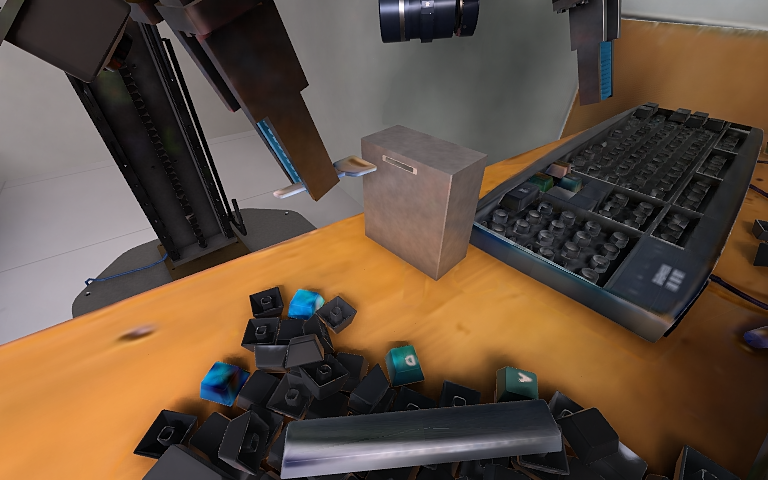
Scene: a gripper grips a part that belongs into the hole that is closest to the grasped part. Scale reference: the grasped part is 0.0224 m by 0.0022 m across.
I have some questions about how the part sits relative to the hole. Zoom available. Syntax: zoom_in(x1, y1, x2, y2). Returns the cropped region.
zoom_in(230, 50, 420, 240)
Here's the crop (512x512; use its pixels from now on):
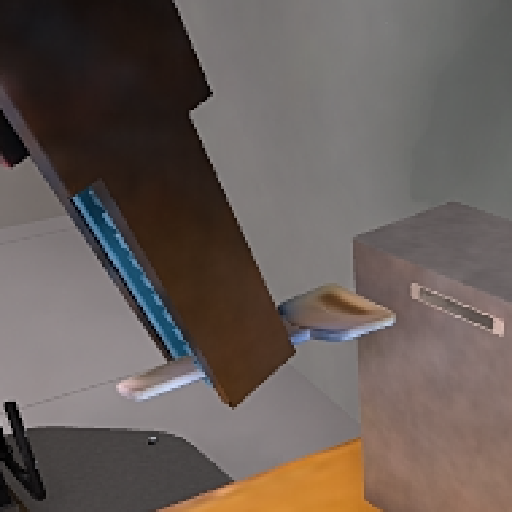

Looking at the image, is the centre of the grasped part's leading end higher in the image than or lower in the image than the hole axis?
Higher

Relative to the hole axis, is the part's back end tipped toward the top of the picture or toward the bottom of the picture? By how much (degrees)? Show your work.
Leading end at (365, 300)
50 mm back along its center line: (169, 374)
If it were straight, that would be at (169, 382)
The difference has a component of 7.2 px toward the top of the picture
At about 5.53 px/mm, that's 7.2 / 5.53 = 1.3 mm
Its back end leans asin(1.3 / 50) = 1° that way, so its leading end points toward the bottom of the picture
Final answer: Up, 1°

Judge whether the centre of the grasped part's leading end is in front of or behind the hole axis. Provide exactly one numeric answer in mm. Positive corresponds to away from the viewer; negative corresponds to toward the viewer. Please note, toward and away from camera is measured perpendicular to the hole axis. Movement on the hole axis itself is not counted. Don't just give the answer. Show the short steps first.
Leading end at (365, 300), hole at (455, 308)
Gap along the axis ≈ 18.6 mm
Pushed straight in, it lands at (424, 275)
Its miss has a component of 16.3 px away from the viewer
Scale that way ≈ 2.91 px/mm
Offset = 16.3 / 2.91 = 5.6 mm
Final answer: 5.6

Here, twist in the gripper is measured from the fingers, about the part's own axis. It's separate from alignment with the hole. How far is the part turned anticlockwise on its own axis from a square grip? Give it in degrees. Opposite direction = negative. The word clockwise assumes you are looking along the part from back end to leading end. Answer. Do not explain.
0
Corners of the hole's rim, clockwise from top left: (419, 286), (494, 318), (493, 331), (419, 299)
